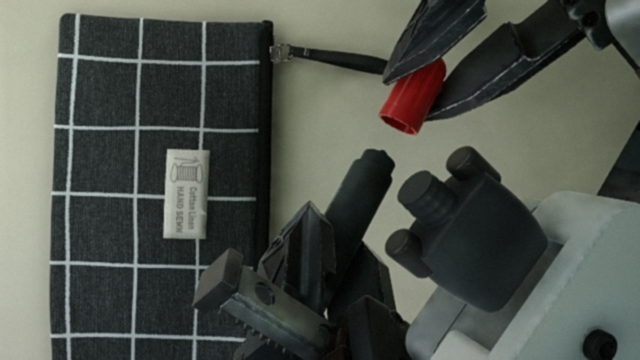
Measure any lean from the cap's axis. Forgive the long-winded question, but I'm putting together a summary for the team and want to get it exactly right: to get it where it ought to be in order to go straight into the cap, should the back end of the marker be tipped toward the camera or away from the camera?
Away

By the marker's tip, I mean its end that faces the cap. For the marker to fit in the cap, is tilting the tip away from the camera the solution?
No

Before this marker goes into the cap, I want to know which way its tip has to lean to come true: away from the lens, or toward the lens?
Toward the lens
